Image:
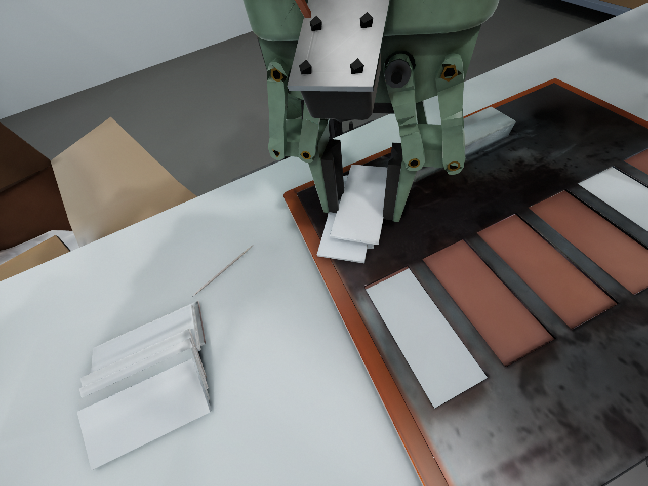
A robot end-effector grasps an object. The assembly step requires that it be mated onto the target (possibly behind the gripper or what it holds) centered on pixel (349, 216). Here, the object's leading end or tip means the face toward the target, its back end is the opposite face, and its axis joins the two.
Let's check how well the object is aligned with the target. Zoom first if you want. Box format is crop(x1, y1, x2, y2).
crop(250, 100, 440, 290)
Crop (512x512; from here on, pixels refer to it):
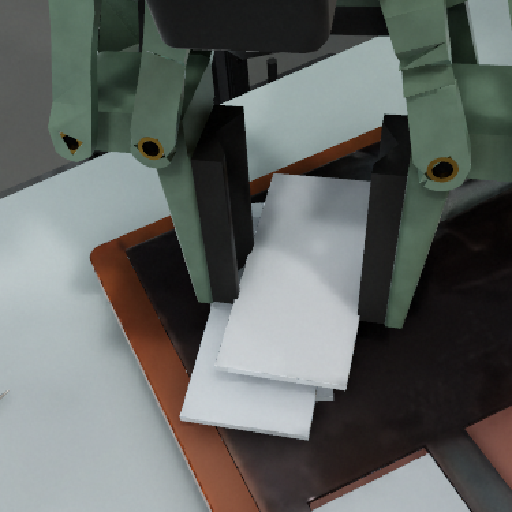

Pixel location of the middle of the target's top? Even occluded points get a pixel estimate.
(268, 313)

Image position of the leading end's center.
(305, 272)

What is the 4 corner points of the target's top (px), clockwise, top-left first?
(236, 214), (348, 223), (308, 437), (177, 417)

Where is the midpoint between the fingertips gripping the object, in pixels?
(303, 284)

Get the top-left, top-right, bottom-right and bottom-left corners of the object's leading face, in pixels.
(273, 178), (384, 187), (345, 390), (215, 370)

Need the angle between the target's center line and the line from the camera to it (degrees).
37 degrees

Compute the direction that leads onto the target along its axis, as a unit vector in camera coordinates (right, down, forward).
[0.14, 0.51, 0.85]

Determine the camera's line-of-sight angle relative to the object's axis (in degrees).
41 degrees

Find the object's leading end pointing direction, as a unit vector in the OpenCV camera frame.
[0.13, 0.52, 0.84]

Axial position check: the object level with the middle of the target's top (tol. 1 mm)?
No

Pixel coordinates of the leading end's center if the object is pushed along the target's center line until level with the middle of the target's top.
(305, 284)

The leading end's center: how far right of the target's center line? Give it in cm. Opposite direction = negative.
1.12

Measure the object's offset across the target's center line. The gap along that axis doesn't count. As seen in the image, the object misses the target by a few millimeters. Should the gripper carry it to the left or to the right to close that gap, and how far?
To the left, 11.2 mm

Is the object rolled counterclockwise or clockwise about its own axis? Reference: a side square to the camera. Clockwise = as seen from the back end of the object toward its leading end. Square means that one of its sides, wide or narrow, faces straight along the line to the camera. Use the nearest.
Clockwise

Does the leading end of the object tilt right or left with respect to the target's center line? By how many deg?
0 degrees

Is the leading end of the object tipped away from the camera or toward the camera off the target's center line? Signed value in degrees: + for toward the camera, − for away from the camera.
1

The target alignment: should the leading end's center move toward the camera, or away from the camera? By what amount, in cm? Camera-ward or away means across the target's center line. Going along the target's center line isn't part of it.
Toward, 0.99 cm

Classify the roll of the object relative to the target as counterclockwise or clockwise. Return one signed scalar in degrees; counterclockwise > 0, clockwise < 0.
-1

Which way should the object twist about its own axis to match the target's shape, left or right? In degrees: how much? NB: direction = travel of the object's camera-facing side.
Right, 1 degree
